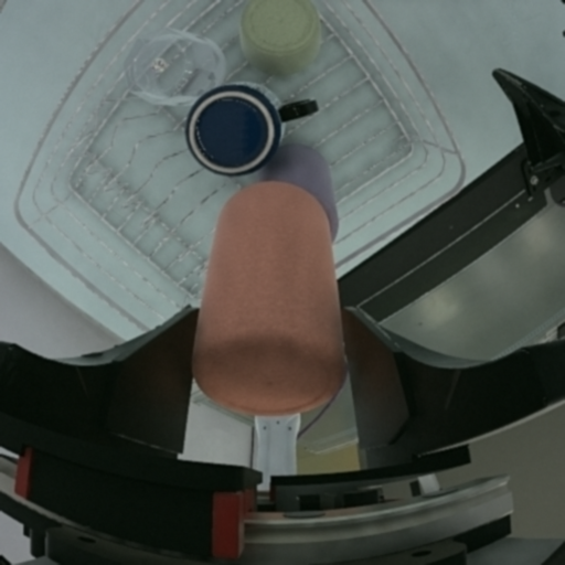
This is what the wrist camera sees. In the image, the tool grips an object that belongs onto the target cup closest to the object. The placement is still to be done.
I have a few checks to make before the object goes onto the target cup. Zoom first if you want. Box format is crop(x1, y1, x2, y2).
crop(100, 120, 430, 450)
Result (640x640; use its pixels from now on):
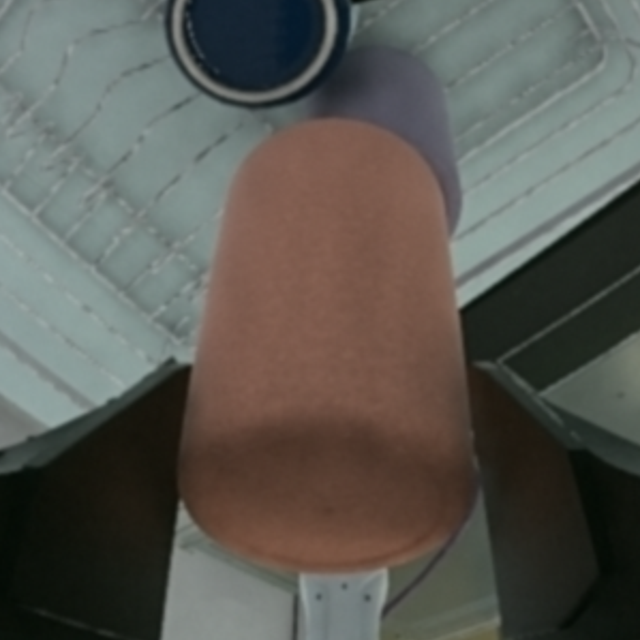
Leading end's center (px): (334, 224)
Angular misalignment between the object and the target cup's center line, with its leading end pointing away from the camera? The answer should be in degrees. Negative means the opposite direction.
0.5
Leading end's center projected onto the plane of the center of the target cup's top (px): (334, 219)
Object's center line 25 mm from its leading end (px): (333, 256)
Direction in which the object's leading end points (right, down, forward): [-0.01, -0.60, 0.80]
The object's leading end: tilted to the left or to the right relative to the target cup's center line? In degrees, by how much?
0.6° left
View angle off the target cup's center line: 27.3°
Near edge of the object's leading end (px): (328, 117)
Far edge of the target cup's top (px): (387, 274)
